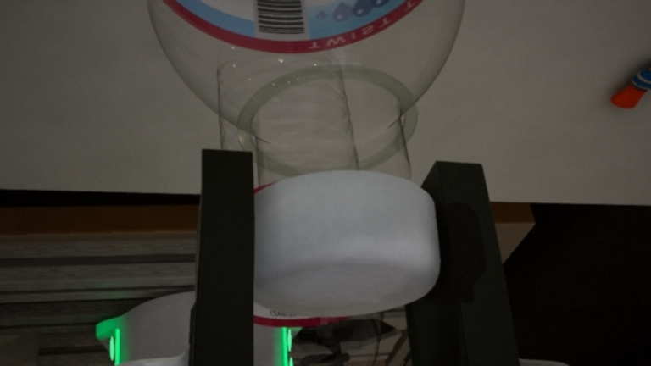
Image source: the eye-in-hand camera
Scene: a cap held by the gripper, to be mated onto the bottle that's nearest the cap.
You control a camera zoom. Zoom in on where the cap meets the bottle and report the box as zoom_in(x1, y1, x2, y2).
zoom_in(210, 50, 520, 360)
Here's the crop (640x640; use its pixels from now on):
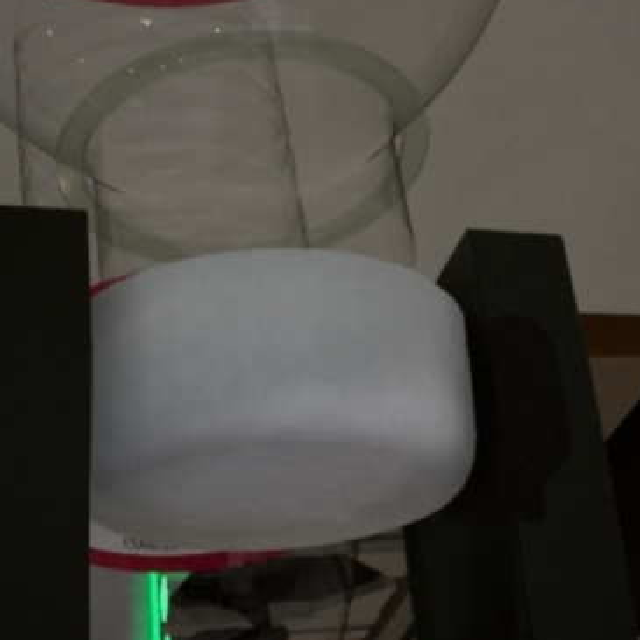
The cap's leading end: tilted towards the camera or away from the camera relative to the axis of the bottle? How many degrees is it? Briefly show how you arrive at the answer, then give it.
If it were straight, the cap would be seen about 60° from end-on
It's seen about 66° from end-on
Its rear end leans 66 - 60 = 6° away from the camera, so its leading end points towards the camera
So: 6 deg towards
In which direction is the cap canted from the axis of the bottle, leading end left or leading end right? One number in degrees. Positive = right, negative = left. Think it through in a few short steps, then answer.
Leading end at [261, 340]
10 mm back along its center line: [269, 475]
If it were straight, that would be at [277, 469]
The difference has a component of 8.7 px left
At about 14.98 px/mm, that's 8.7 / 14.98 = 0.6 mm
Its rear end leans asin(0.6 / 10) = 3° that way, so its leading end points right
So: 3
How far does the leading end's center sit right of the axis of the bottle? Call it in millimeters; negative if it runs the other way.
-0.4
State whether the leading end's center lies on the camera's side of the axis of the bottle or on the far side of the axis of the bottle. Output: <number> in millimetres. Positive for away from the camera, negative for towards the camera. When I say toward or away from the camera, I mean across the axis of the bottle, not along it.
2.1
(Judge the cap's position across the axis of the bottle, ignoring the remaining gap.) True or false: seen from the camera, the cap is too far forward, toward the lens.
False
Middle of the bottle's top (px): [258, 278]
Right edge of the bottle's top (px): [417, 257]
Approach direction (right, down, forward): [-0.10, -0.83, 0.54]
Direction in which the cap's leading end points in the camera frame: [-0.05, -0.89, 0.46]
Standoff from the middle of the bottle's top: 3.8 mm
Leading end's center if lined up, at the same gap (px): [264, 324]
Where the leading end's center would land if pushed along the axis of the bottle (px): [255, 295]
